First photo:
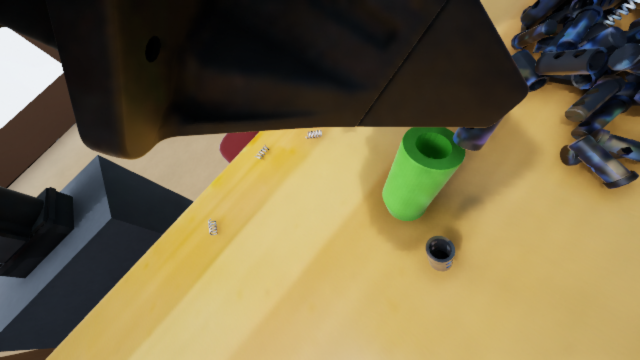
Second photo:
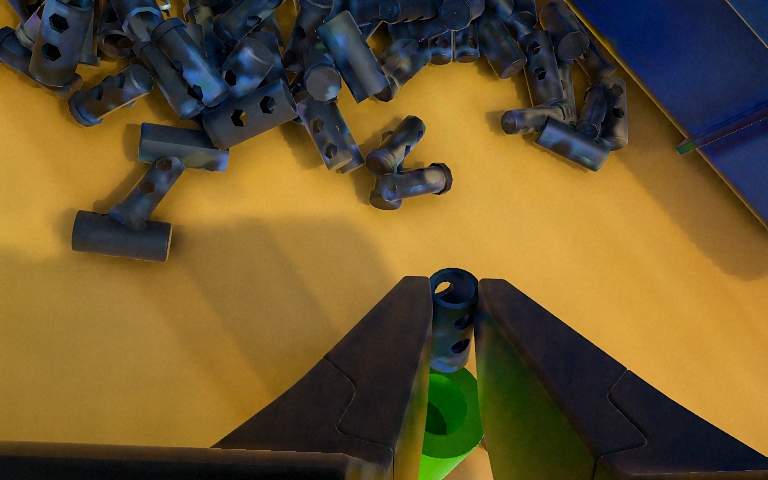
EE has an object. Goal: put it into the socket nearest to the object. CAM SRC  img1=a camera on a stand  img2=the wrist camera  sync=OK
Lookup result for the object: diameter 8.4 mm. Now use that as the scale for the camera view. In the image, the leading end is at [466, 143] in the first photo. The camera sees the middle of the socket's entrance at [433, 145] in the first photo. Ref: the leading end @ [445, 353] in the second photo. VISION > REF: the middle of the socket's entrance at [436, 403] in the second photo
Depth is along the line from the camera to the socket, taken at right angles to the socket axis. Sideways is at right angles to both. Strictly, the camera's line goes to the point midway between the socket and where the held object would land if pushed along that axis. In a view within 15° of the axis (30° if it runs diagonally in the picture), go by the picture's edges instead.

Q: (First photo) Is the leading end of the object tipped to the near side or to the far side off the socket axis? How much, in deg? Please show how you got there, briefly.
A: If it were straight, the object would be seen about 49° from end-on
It's seen about 65° from end-on
Its back end leans 65 - 49 = 16° to the far side, so its leading end points to the near side
Answer: Near side, 16°
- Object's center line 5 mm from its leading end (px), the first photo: [475, 128]
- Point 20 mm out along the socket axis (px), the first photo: [463, 91]
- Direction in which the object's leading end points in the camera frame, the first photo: [-0.11, 0.72, 0.68]
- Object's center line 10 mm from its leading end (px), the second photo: [450, 318]
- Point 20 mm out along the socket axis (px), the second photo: [478, 351]
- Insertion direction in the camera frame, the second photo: [-0.25, 0.57, 0.78]
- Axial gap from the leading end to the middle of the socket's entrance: 2.5 mm
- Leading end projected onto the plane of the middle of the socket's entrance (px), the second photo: [441, 359]
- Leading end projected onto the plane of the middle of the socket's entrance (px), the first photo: [462, 148]
